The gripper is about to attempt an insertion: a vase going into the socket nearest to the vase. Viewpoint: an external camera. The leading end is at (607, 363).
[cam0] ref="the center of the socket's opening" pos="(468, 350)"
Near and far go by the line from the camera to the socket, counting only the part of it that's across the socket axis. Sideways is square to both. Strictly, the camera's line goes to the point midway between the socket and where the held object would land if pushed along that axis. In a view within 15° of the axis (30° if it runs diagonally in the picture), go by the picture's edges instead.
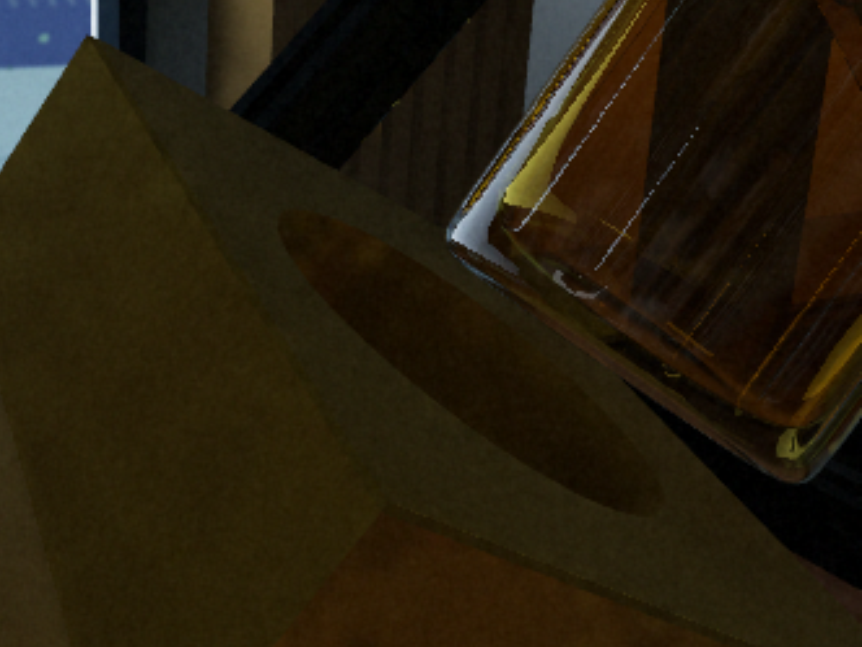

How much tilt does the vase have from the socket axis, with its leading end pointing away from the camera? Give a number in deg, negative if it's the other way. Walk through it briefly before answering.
If it were straight, the vase would be seen about 81° from end-on
It's seen about 92° from end-on
Its tail end leans 92 - 81 = 11° farther from the camera, so its leading end points closer to the camera
Answer: -11

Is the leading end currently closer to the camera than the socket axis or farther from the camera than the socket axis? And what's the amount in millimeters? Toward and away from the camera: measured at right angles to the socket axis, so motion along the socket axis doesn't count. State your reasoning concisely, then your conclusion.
Leading end at (607, 363), socket at (468, 350)
Gap along the axis ≈ 6.3 mm
Pushed straight in, it lands at (580, 397)
Its miss has a component of 31.6 px farther from the camera
Scale that way ≈ 1.49 px/mm
Offset = 31.6 / 1.49 = 21.2 mm
Answer: farther, 21.2 mm

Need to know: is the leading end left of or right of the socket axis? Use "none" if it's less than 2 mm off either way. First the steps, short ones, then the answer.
Leading end at (607, 363), socket at (468, 350)
Gap along the axis ≈ 6.3 mm
Pushed straight in, it lands at (580, 397)
Its miss has a component of 116.0 px right
Scale that way ≈ 7.49 px/mm
Offset = 116.0 / 7.49 = 15.5 mm
Answer: right

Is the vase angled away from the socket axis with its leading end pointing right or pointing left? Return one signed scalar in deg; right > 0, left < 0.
3

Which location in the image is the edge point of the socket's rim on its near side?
(421, 389)

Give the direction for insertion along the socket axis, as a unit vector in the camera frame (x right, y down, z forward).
[-0.55, 0.79, 0.26]

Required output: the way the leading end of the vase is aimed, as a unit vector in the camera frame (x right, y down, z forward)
[-0.57, 0.82, 0.06]

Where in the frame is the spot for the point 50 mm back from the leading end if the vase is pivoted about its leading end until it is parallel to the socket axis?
(844, 77)
